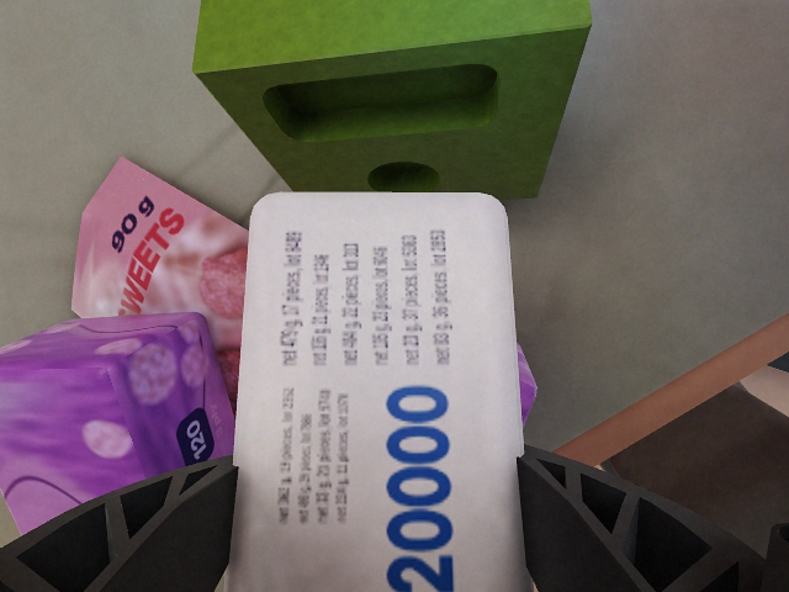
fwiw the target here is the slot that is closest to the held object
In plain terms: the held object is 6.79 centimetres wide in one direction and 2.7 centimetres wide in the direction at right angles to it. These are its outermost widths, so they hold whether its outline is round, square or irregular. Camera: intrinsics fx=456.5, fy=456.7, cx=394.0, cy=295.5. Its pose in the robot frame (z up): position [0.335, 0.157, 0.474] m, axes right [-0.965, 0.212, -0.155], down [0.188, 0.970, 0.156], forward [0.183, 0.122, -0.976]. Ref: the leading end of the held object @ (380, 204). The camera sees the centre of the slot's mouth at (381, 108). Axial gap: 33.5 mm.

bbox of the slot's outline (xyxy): [265, 64, 499, 142]
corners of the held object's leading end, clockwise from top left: (261, 187), (496, 187), (480, 218), (279, 218)
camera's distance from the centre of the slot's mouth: 15.1 cm
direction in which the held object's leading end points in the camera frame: [-0.01, -0.97, 0.23]
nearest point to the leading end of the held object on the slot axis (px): (380, 209)
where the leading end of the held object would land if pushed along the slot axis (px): (381, 100)
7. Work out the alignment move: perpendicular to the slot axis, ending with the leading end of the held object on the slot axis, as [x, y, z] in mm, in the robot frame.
[0.9, 1.3, -3.5]
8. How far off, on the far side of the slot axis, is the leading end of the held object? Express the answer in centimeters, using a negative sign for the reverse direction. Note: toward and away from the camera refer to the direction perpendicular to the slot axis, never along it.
-0.4
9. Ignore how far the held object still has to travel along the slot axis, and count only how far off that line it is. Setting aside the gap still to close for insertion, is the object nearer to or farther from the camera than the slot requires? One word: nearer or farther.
nearer
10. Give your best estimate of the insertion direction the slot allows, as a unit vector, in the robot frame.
[-0.15, -0.91, -0.38]
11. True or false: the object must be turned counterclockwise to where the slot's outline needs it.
True
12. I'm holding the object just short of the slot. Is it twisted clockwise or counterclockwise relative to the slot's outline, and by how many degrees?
Clockwise, 11 degrees.
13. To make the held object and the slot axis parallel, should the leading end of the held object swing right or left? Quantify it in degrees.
right, 1°
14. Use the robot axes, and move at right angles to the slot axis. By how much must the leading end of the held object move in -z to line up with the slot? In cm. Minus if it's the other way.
0.3
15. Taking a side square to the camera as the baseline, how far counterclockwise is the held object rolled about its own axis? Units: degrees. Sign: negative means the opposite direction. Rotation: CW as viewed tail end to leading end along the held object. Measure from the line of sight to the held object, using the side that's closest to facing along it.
0
